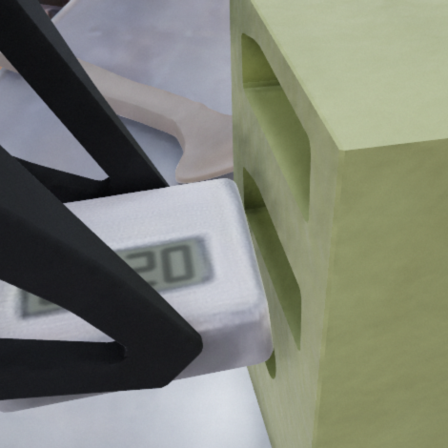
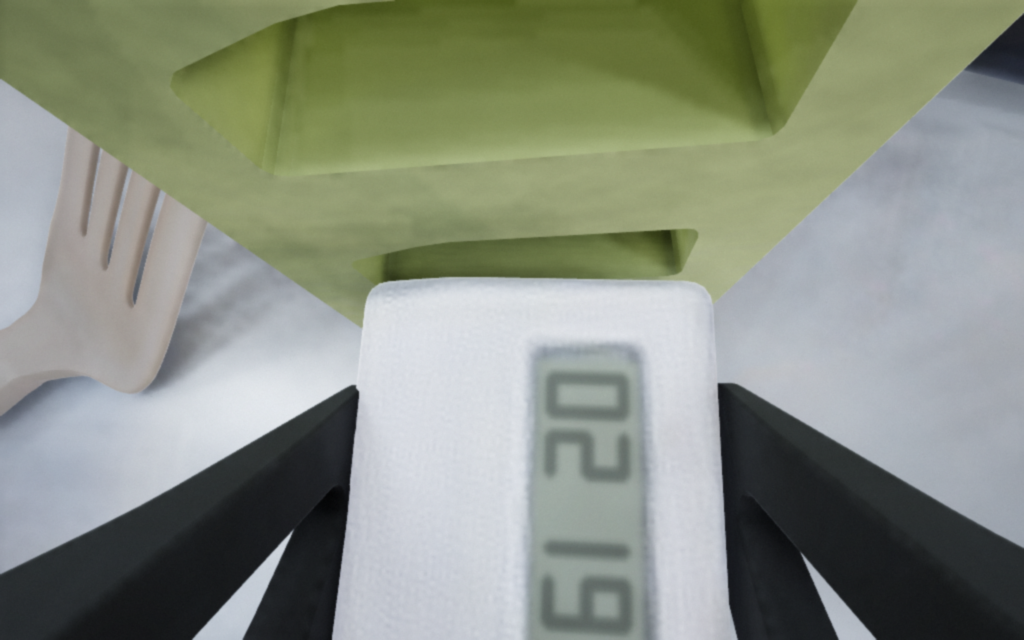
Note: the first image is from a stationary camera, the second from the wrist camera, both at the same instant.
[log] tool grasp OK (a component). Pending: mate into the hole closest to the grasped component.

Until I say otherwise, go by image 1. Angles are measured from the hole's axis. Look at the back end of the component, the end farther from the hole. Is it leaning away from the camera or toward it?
Away
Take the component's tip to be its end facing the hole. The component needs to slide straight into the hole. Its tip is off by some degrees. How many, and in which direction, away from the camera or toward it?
7 degrees, toward the camera.
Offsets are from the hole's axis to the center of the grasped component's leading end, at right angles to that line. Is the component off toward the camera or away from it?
toward
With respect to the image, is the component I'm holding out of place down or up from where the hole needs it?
down
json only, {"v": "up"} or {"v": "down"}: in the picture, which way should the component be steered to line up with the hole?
{"v": "up"}
